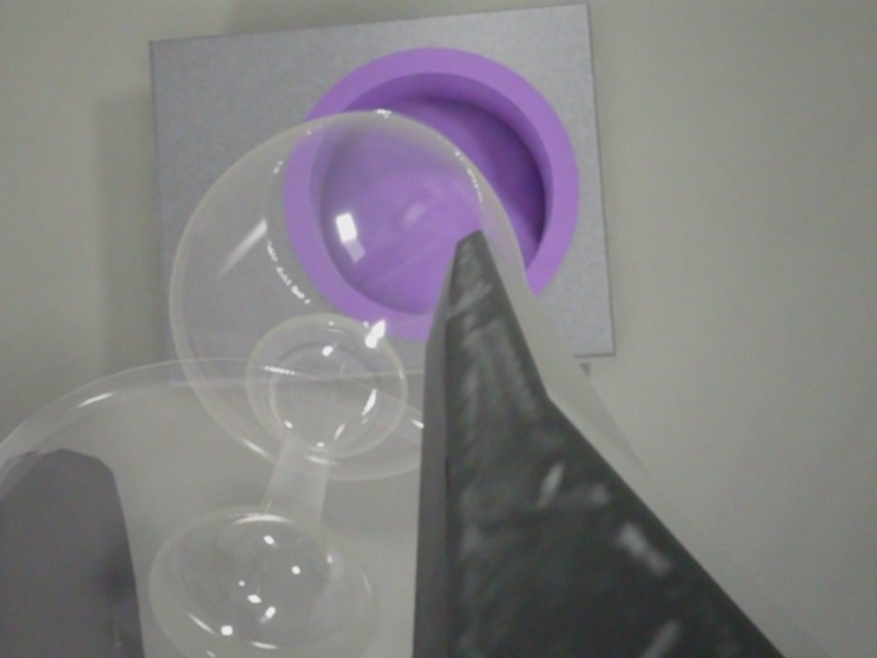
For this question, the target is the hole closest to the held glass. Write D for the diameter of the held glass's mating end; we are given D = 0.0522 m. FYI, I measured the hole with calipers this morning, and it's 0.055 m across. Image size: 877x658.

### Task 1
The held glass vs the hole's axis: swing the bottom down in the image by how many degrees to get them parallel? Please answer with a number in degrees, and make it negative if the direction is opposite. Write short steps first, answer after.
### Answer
Bottom at (374, 223)
50 mm back along its center line: (347, 317)
If it were straight, that would be at (344, 161)
The difference has a component of 149.2 px down in the image
At about 6.31 px/mm, that's 149.2 / 6.31 = 23.6 mm
Its top leans asin(23.6 / 50) = 28° that way, so its bottom points up in the image
Answer: 28

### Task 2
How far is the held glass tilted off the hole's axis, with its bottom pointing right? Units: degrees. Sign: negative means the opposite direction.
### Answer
0

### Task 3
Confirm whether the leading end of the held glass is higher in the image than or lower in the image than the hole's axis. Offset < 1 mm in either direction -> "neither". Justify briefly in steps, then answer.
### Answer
Bottom at (374, 223), hole at (430, 193)
Gap along the axis ≈ 12.9 mm
Pushed straight in, it lands at (379, 234)
Its miss has a component of 41.2 px down in the image
Scale that way ≈ 4.41 px/mm
Offset = 41.2 / 4.41 = 9.3 mm
Answer: Lower

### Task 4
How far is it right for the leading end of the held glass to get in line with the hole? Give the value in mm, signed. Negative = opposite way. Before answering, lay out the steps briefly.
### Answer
Bottom at (374, 223), hole at (430, 193)
Gap along the axis ≈ 12.9 mm
Pushed straight in, it lands at (379, 234)
Its miss has a component of 50.8 px left
Scale that way ≈ 4.44 px/mm
Offset = 50.8 / 4.44 = 11.4 mm
Answer: 11.4

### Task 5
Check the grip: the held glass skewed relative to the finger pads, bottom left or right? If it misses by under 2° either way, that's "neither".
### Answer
neither
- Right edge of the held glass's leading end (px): (487, 222)
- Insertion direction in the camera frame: [0.06, 0.04, 1.00]
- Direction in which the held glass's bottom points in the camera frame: [0.06, -0.44, 0.90]
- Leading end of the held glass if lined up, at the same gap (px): (428, 179)
